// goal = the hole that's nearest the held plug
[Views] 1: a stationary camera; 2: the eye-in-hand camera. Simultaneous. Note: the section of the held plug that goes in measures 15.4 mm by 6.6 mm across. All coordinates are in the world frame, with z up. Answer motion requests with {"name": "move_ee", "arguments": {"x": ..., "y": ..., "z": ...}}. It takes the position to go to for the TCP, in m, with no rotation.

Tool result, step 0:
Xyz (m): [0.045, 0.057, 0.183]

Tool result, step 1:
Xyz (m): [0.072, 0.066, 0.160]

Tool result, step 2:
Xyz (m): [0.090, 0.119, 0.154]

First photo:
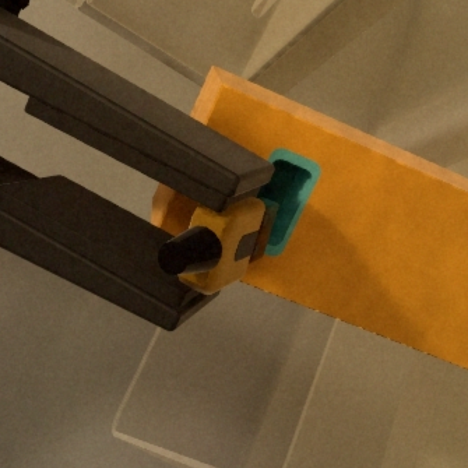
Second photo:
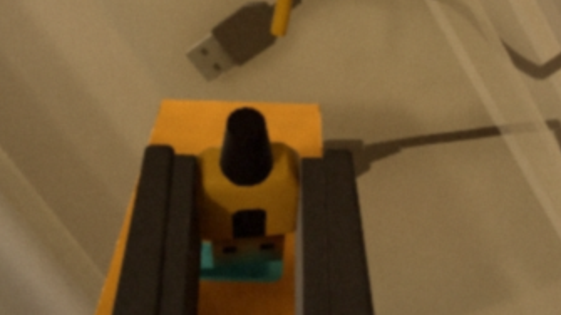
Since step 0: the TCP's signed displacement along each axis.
[0.045, 0.062, -0.029]
